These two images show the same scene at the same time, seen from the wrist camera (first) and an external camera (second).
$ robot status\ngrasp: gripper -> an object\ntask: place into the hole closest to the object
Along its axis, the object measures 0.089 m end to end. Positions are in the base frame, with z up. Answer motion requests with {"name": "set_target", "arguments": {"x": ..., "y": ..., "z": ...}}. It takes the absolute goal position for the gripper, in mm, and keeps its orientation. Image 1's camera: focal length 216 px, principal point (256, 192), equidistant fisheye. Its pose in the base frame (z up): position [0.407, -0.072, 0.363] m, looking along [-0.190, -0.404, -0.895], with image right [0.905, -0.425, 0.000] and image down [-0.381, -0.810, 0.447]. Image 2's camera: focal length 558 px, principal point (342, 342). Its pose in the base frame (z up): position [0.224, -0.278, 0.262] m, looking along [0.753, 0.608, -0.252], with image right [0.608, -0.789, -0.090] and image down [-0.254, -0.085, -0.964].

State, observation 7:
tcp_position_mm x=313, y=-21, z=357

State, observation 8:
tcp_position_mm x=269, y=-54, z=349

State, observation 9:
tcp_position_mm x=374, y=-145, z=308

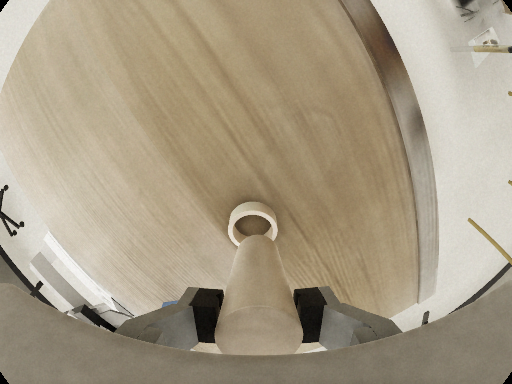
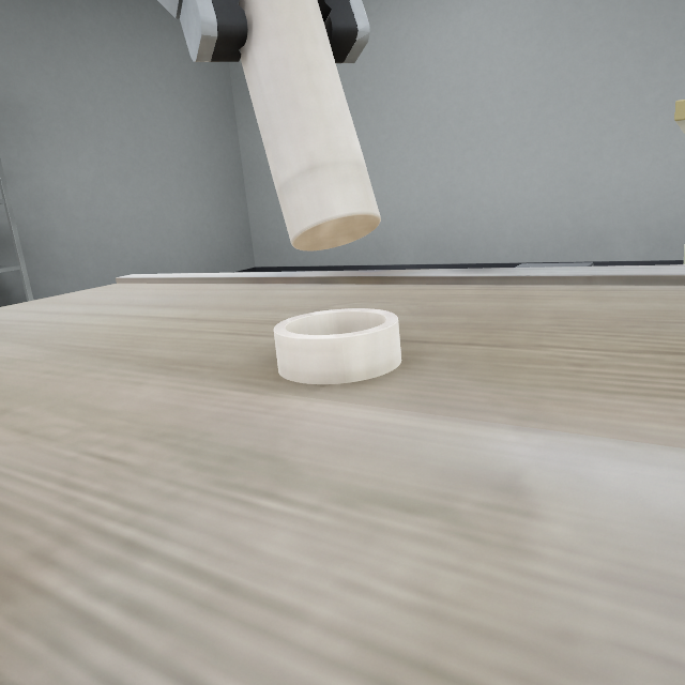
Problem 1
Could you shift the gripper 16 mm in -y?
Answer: {"name": "set_target", "arguments": {"x": 374, "y": -161, "z": 308}}

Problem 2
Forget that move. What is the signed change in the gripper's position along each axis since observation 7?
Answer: x=61, y=-124, z=-49

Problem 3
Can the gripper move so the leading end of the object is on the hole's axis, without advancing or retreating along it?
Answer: {"name": "set_target", "arguments": {"x": 370, "y": -144, "z": 308}}
